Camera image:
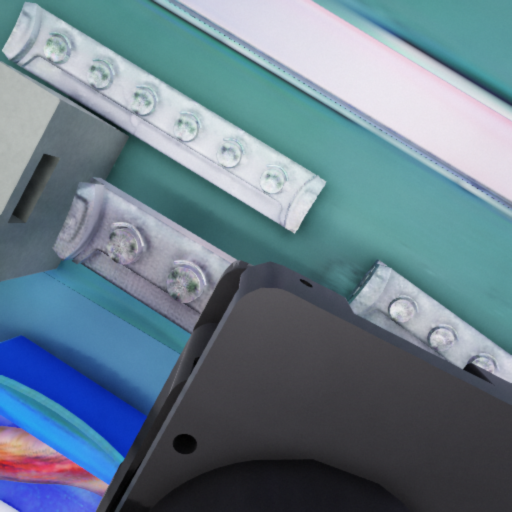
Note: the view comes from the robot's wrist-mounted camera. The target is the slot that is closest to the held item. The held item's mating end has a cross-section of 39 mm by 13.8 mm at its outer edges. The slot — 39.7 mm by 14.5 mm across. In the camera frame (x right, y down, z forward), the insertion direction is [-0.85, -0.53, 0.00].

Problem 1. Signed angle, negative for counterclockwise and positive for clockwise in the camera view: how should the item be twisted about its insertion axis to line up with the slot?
7°
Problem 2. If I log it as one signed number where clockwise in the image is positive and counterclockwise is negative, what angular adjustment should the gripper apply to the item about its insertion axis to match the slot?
7°
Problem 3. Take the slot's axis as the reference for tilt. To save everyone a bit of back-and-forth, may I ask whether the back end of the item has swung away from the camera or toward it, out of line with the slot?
Toward
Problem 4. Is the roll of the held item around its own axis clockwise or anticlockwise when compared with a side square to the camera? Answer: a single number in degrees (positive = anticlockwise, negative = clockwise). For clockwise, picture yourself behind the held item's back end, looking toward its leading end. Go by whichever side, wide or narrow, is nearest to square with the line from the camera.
+22
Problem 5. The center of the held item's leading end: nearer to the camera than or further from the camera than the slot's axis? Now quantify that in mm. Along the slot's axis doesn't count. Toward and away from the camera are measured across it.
19.4 mm nearer
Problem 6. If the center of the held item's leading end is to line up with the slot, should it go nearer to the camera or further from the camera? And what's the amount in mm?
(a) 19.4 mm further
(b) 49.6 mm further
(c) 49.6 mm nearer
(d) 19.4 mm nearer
a
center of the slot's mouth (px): (34, 189)
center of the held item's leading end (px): (75, 214)
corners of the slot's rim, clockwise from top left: (43, 153), (60, 157), (26, 222), (7, 223)
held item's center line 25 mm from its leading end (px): (119, 242)
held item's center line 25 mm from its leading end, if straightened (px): (121, 243)
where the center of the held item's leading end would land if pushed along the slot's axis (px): (14, 177)
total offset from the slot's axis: 19.4 mm
